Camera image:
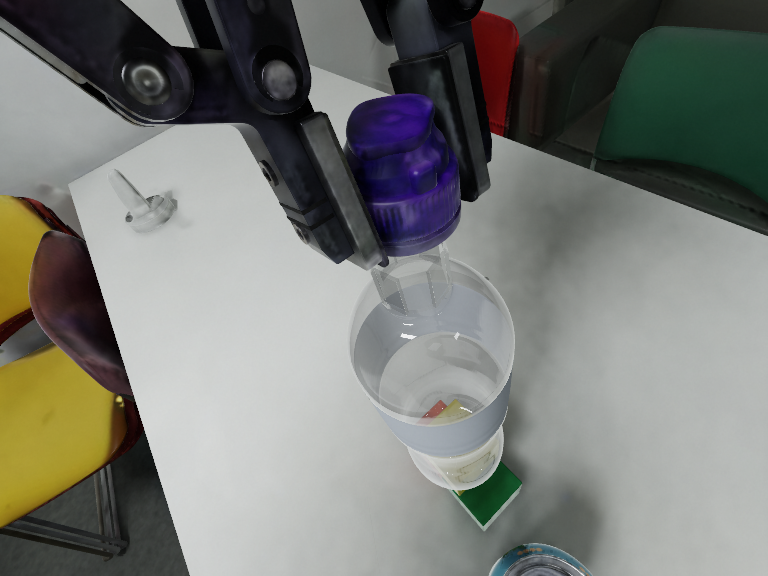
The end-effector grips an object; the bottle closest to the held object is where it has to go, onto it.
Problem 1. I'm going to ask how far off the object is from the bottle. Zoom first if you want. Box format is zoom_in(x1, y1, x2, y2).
zoom_in(250, 50, 530, 330)
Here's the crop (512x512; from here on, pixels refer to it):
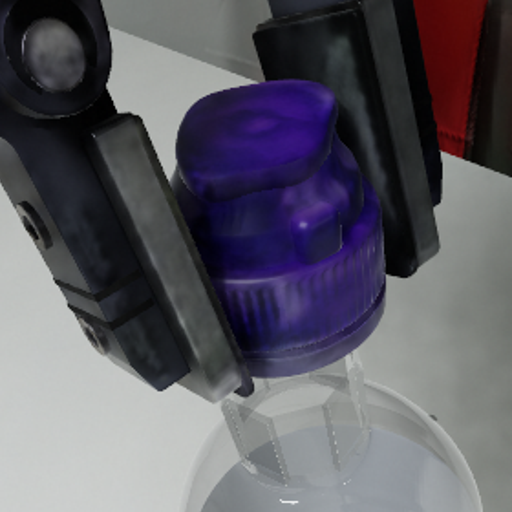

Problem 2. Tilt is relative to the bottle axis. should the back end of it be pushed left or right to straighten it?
left

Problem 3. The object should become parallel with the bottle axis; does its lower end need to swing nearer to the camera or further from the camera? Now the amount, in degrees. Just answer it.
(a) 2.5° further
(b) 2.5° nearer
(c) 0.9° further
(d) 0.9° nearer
a

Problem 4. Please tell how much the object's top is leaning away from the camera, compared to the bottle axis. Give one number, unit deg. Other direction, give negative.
2.5

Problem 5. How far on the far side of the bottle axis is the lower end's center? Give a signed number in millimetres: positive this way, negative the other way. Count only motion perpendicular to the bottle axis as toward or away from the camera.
-2.2
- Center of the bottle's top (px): (285, 362)
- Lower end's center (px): (279, 304)
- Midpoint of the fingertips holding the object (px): (293, 319)
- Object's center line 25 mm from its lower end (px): (253, 150)
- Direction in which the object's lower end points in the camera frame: [0.17, 0.64, 0.75]
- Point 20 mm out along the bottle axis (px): (262, 272)
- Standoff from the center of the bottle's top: 14.9 mm
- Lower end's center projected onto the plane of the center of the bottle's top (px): (295, 369)
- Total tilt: 4.0°
